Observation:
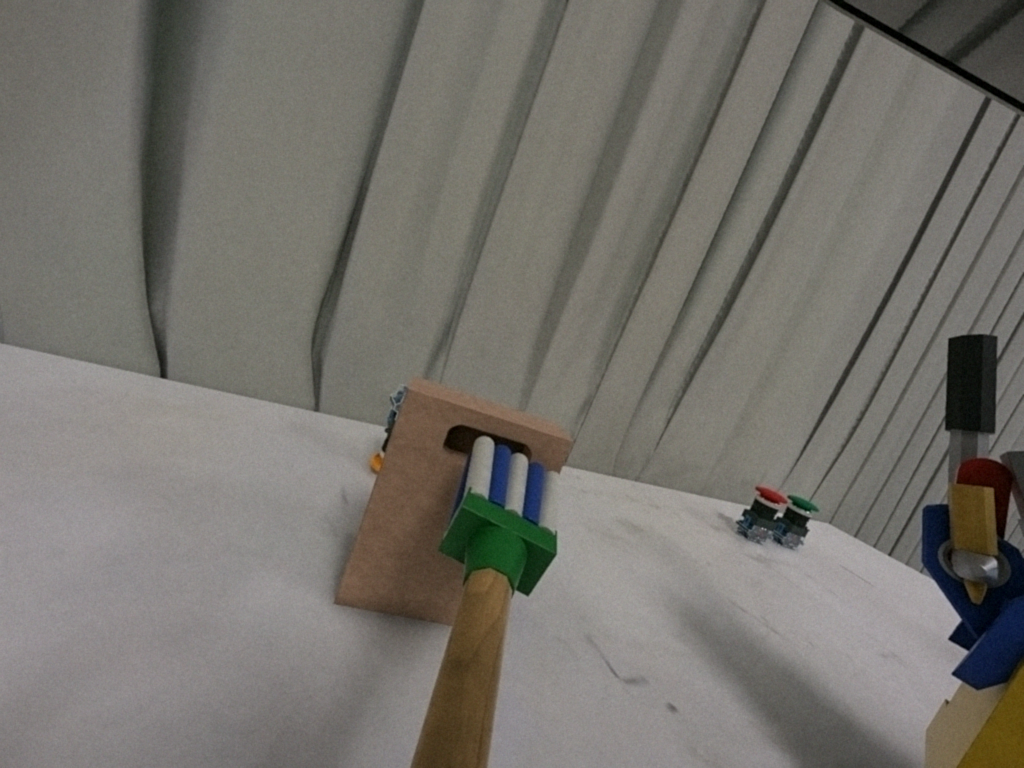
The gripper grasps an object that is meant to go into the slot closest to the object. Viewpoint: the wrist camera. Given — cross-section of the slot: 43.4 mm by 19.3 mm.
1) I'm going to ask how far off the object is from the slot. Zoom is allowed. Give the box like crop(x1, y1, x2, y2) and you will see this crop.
crop(300, 298, 770, 768)
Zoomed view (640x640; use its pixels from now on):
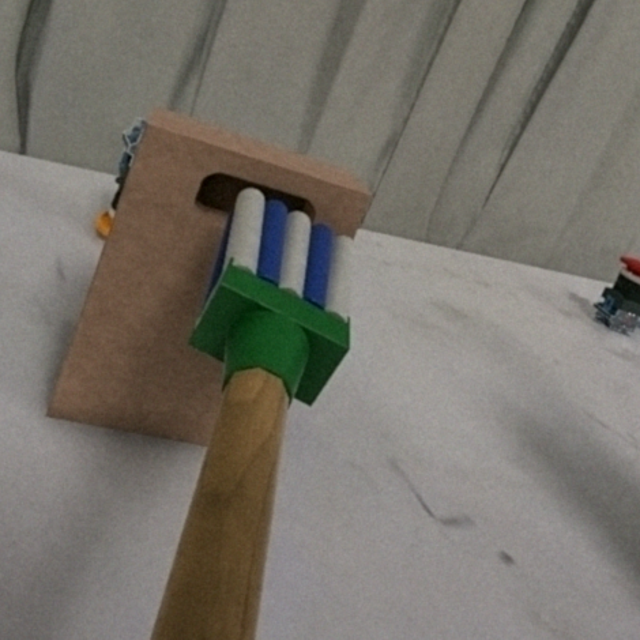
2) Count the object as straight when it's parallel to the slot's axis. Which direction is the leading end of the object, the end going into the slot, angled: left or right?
right
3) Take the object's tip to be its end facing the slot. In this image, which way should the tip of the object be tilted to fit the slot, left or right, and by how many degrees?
Left, 16 degrees
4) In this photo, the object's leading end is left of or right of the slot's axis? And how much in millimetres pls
Right, 9.4 mm
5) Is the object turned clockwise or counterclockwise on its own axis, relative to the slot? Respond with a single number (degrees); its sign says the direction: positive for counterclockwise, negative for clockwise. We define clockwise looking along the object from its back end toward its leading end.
-6
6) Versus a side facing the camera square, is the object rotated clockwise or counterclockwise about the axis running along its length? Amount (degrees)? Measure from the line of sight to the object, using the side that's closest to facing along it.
Clockwise, 16°
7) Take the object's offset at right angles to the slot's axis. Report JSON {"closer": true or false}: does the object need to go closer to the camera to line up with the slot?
{"closer": true}
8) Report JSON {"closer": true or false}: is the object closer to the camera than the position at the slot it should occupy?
{"closer": false}
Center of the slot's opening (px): x=255, y=210
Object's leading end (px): x=292, y=231
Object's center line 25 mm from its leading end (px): x=282, y=275
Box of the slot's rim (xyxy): [192, 173, 315, 245]
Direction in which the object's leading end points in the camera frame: [0.11, -0.27, 0.96]
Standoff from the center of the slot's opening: 19.5 mm
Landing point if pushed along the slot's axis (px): x=283, y=209
